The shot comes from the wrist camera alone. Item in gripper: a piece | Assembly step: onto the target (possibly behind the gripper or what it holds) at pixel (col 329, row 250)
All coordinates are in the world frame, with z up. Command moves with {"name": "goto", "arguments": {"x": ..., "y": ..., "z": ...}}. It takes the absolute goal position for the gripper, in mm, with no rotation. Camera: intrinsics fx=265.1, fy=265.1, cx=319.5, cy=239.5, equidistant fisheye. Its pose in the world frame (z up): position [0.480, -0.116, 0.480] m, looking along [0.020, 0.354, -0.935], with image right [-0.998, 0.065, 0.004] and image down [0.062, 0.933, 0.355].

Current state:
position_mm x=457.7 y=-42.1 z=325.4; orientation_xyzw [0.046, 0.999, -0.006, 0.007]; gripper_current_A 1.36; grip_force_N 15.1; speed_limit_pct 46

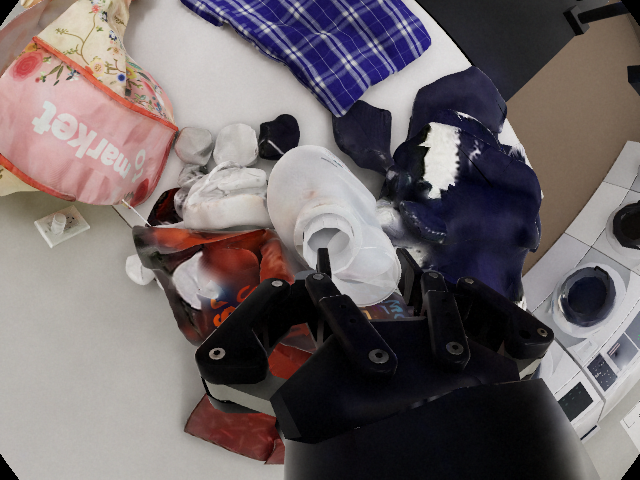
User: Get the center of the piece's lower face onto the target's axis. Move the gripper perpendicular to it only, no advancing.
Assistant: {"name": "goto", "arguments": {"x": 476.7, "y": -38.4, "z": 325.4}}
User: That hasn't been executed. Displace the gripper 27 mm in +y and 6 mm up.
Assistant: {"name": "goto", "arguments": {"x": 457.7, "y": -15.1, "z": 331.4}}
